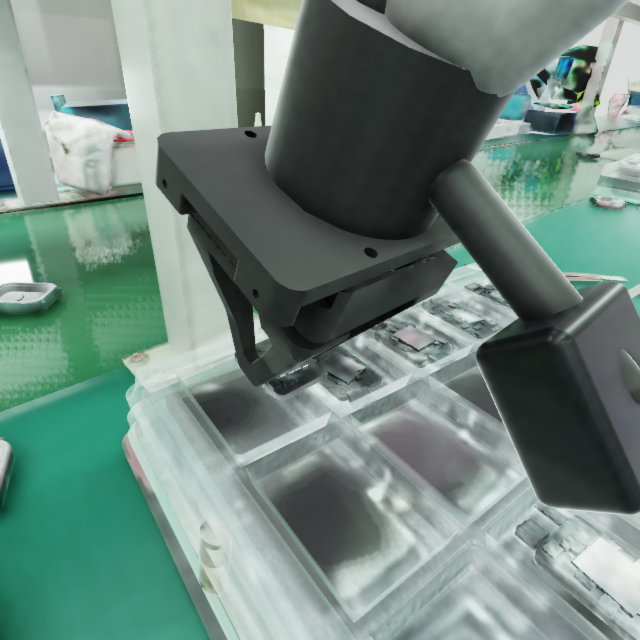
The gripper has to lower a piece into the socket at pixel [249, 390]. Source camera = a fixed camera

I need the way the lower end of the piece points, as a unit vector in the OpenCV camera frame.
[-0.08, 0.84, 0.54]

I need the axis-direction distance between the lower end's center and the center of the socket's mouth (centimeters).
0.4 cm

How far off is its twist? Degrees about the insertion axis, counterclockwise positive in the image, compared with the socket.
+5.9

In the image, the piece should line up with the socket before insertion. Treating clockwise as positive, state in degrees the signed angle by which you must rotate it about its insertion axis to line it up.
+5.9°

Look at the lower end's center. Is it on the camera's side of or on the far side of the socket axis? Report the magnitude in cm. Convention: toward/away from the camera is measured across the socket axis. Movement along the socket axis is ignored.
far side, 1.1 cm

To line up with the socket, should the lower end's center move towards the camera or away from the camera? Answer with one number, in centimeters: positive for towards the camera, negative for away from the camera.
1.1

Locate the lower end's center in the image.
(280, 367)

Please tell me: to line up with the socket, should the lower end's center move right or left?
left

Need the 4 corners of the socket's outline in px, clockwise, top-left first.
(174, 371), (257, 343), (331, 411), (236, 456)

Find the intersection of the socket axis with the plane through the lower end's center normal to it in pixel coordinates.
(248, 383)

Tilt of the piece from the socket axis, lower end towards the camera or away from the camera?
away

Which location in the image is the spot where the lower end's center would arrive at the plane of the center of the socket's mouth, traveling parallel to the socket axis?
(280, 374)
